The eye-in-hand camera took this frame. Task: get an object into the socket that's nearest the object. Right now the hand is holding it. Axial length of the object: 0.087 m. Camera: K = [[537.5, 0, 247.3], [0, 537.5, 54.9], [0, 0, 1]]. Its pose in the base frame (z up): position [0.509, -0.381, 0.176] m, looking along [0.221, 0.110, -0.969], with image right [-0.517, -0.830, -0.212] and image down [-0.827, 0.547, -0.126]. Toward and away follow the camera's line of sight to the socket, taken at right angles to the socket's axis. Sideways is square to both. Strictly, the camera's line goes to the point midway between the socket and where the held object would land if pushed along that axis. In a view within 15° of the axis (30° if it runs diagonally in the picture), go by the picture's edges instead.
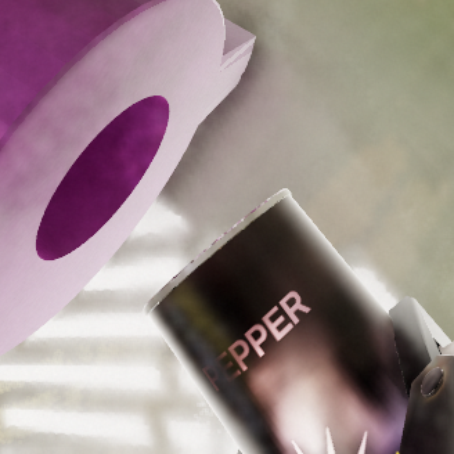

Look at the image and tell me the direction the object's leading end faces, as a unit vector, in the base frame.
[0.99, 0.16, -0.05]
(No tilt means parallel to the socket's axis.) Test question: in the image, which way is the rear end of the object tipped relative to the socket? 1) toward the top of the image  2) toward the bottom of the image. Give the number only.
2
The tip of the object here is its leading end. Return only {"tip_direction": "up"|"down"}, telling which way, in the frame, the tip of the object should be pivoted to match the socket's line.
{"tip_direction": "down"}
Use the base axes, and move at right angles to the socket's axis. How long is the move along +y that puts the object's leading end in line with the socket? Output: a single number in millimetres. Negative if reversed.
-3
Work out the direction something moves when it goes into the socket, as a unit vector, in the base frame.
[0.89, 0.46, 0.00]
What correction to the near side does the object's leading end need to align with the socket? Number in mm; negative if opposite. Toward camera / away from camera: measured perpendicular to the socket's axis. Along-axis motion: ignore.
+11
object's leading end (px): [218, 246]
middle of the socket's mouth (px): [110, 175]
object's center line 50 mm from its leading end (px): [364, 440]
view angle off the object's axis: 86 degrees
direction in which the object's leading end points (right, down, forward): [-0.63, -0.72, 0.29]
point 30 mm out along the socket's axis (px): [217, 250]
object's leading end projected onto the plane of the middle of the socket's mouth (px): [125, 181]
